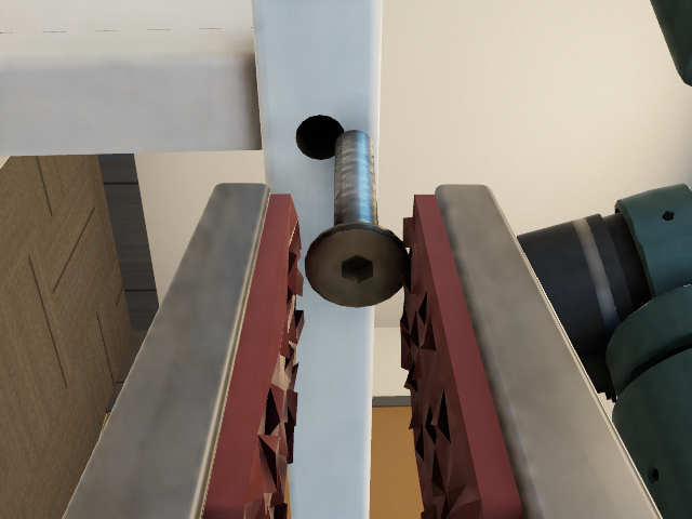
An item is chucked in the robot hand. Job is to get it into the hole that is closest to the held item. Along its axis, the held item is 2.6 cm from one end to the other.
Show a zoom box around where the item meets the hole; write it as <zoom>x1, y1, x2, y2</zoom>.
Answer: <zoom>230, 50, 480, 300</zoom>
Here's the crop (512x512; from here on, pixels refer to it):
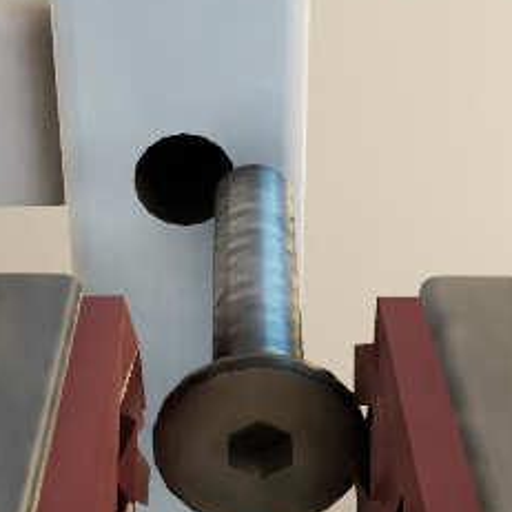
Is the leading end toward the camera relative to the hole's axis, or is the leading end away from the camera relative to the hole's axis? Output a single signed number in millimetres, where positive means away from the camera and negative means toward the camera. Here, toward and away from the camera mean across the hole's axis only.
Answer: 0
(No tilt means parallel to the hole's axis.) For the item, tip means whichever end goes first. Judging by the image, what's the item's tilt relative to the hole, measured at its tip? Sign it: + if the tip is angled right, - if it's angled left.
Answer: 2°
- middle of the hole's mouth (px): (184, 180)
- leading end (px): (253, 194)
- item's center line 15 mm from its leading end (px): (256, 327)
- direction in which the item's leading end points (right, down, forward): [0.00, -0.60, 0.80]
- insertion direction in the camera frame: [-0.03, -0.60, 0.80]
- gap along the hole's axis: 3 mm
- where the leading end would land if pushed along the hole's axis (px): (251, 175)
